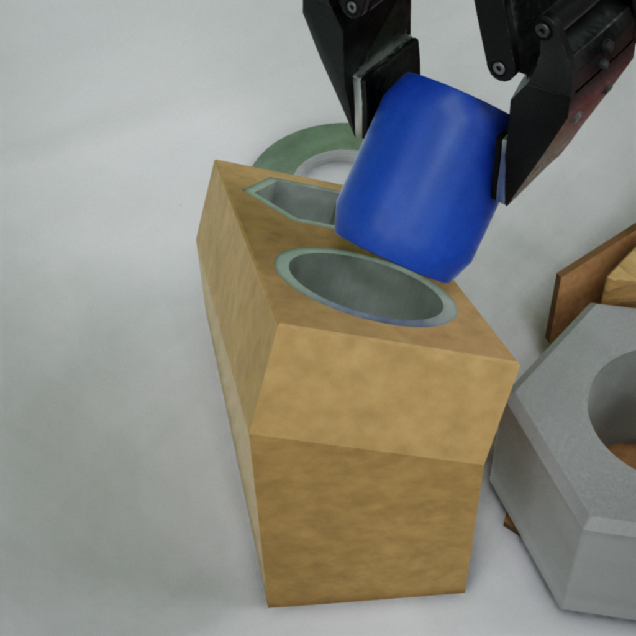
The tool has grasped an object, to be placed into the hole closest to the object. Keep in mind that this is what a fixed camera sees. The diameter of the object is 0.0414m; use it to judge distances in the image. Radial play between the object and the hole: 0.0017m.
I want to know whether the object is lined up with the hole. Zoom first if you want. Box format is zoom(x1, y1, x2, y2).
zoom(180, 60, 570, 450)
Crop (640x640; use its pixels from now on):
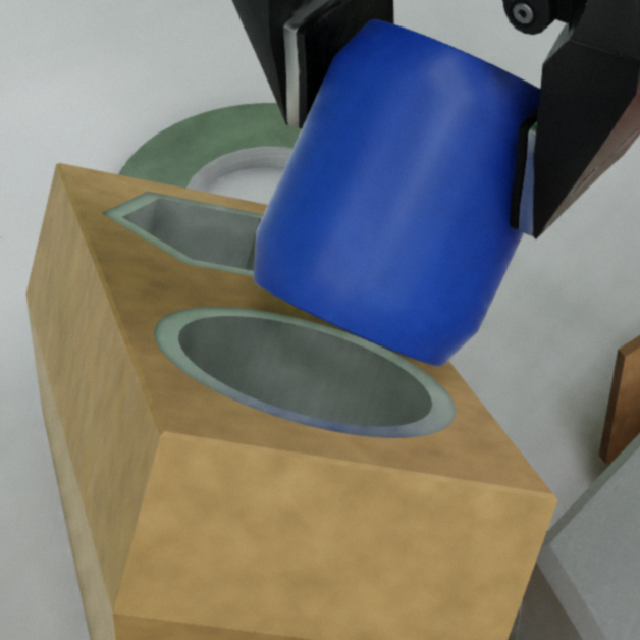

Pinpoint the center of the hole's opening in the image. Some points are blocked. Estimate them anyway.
x=305, y=368

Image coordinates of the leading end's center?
x=347, y=323

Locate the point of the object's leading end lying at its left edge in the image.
x=250, y=279

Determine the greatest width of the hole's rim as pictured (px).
263

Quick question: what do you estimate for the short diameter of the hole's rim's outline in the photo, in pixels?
85

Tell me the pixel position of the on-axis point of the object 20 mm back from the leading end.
x=396, y=216

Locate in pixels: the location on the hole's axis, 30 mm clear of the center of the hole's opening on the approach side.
x=354, y=202

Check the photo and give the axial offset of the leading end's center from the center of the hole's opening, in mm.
8.2

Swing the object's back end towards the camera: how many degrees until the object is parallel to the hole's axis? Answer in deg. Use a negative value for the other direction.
+13

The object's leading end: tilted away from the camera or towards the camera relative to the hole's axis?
towards

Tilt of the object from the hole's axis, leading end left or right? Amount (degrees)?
8° left

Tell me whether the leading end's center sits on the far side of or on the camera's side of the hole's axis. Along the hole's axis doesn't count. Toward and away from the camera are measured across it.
far side

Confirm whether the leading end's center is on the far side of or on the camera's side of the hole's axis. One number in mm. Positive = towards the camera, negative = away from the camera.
-5.1
